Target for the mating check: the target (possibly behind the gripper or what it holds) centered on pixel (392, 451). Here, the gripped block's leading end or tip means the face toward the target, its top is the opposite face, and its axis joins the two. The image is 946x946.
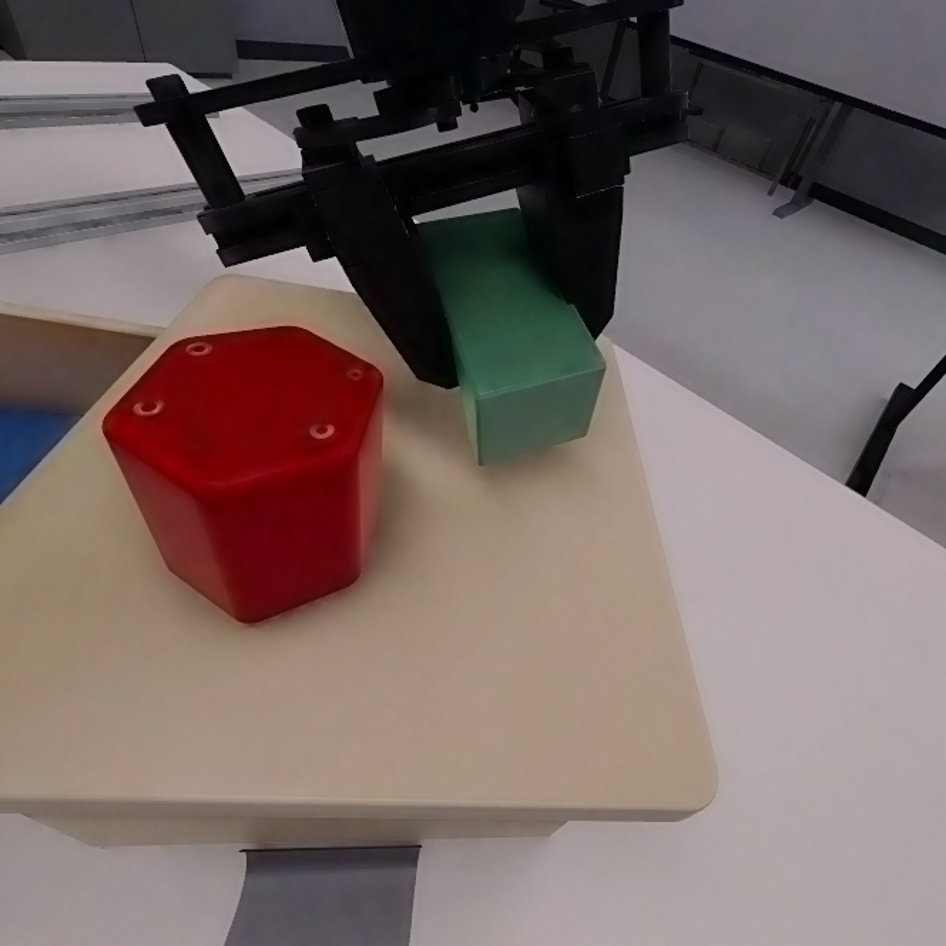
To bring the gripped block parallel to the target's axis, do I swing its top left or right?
right

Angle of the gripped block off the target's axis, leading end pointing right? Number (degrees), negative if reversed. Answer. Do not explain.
+9

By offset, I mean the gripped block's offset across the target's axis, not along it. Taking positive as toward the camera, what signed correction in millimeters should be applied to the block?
+18.4 mm

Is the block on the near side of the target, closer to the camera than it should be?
No

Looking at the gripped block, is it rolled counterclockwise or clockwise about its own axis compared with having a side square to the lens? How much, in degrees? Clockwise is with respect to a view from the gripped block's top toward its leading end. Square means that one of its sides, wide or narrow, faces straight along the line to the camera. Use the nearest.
counterclockwise, 17°

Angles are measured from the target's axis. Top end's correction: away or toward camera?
away

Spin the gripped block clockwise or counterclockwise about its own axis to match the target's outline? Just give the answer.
clockwise

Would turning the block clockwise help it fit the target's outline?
Yes.

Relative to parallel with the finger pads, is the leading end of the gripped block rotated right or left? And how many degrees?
left, 7°
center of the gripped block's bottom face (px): (499, 366)
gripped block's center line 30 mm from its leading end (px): (498, 285)
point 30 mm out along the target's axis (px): (396, 365)
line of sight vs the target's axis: 42°
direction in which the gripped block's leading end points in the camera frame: [-0.07, 0.59, 0.81]
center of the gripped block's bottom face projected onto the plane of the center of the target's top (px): (488, 415)
